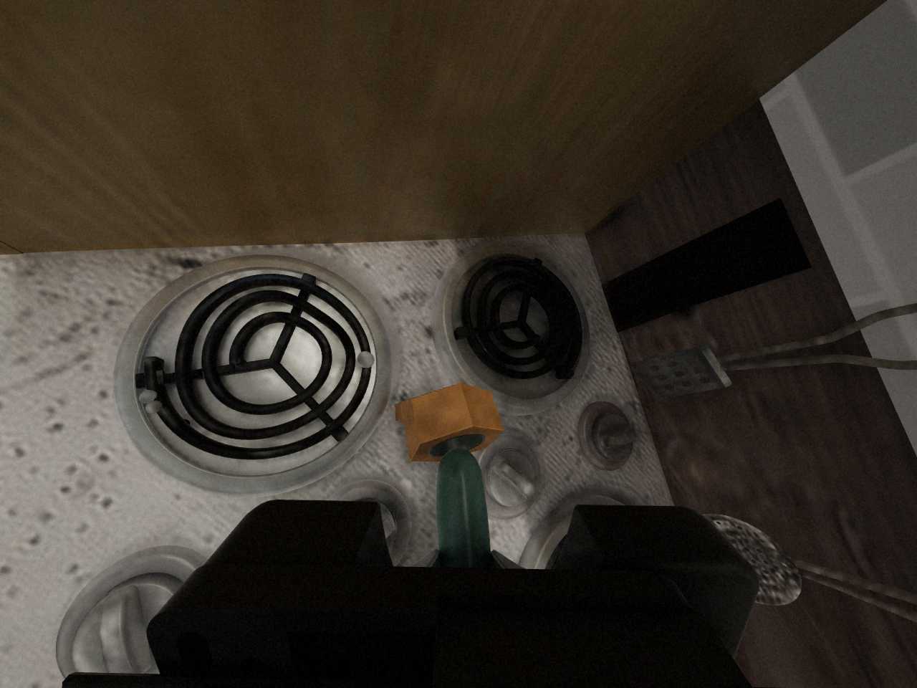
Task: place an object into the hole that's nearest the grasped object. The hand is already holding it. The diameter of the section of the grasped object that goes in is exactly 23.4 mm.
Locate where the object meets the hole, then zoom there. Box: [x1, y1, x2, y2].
[340, 380, 530, 570]
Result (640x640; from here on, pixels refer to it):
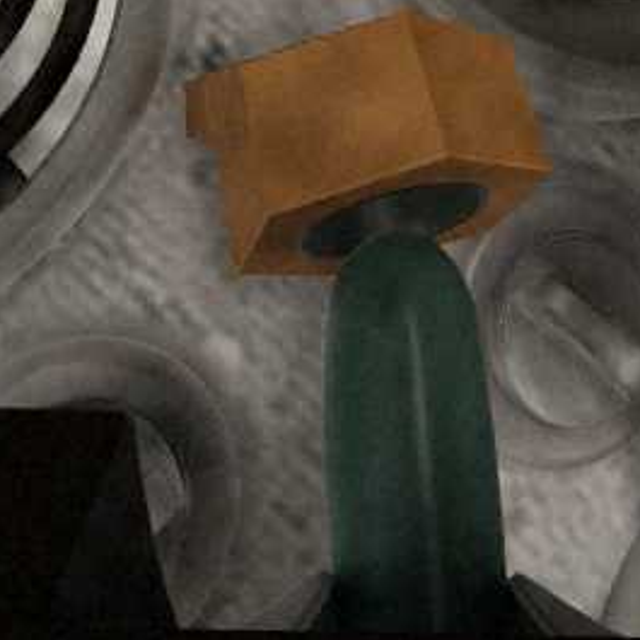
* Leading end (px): (394, 229)
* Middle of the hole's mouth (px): (393, 223)
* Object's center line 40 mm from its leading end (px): (417, 538)
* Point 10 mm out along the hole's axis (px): (410, 289)
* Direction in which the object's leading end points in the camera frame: [-0.08, -0.88, 0.46]
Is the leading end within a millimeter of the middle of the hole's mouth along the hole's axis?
Yes
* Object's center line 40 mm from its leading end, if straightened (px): (470, 529)
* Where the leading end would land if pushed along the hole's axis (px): (392, 223)
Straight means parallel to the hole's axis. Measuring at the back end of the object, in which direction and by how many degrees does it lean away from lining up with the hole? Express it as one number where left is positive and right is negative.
+10°
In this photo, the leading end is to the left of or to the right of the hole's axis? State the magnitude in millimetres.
0 mm
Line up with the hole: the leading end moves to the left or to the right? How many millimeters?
0 mm
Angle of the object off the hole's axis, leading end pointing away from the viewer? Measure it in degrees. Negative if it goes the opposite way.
-6
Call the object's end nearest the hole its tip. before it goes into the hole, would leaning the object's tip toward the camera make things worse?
yes
